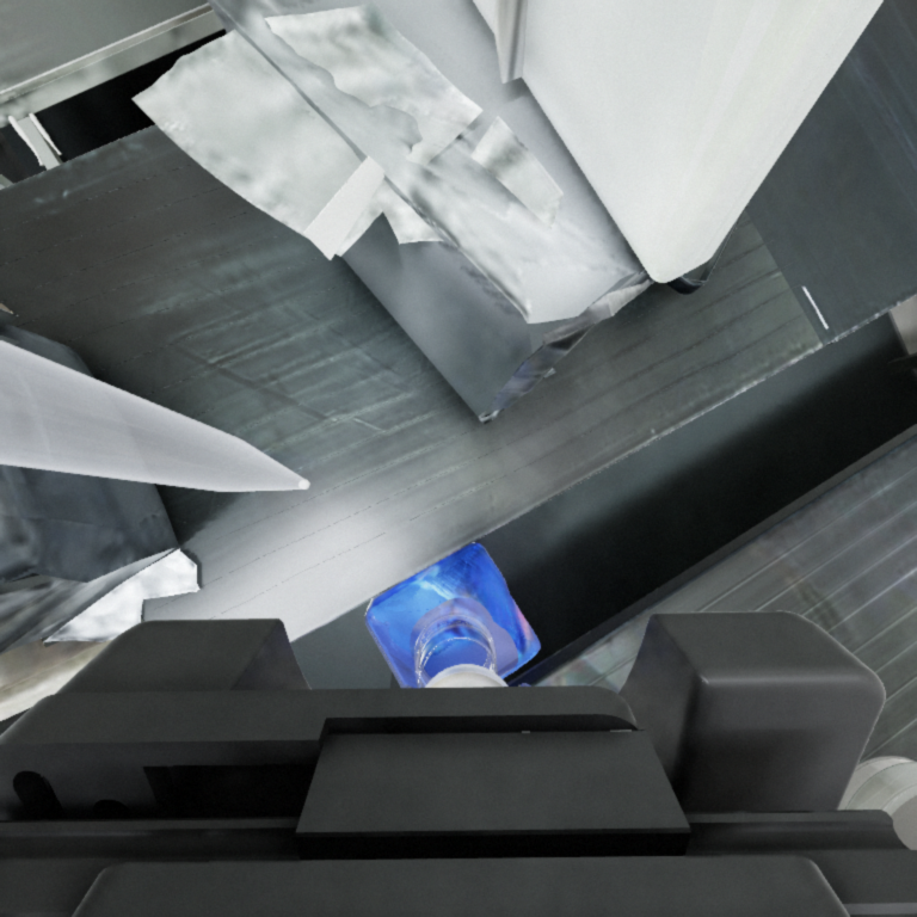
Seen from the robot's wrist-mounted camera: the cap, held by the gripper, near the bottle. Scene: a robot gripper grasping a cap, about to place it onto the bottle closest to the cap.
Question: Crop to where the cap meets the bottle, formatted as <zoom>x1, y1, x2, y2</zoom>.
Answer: <zoom>340, 560, 630, 850</zoom>
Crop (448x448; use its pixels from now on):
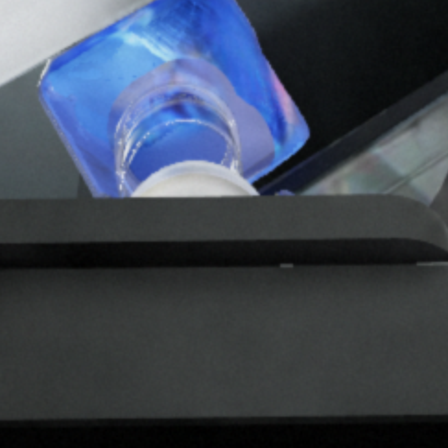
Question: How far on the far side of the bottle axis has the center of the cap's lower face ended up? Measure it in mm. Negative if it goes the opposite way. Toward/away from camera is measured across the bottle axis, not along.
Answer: 10.4
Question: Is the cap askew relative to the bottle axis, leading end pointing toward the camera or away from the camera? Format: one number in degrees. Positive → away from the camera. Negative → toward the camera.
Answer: 19
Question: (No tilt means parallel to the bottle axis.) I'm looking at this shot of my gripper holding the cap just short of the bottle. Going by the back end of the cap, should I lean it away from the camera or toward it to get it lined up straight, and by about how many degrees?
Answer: Away from the camera, 19°
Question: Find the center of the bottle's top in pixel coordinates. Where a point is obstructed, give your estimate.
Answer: (182, 182)
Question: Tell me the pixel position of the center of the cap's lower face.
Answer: (195, 255)
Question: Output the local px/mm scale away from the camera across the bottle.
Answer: 3.9
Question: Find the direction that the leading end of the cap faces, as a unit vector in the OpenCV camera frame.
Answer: [0.01, 0.40, 0.92]
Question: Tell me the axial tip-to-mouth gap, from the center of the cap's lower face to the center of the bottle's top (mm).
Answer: 15.3 mm
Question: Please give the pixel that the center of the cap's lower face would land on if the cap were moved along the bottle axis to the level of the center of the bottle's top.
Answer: (188, 222)
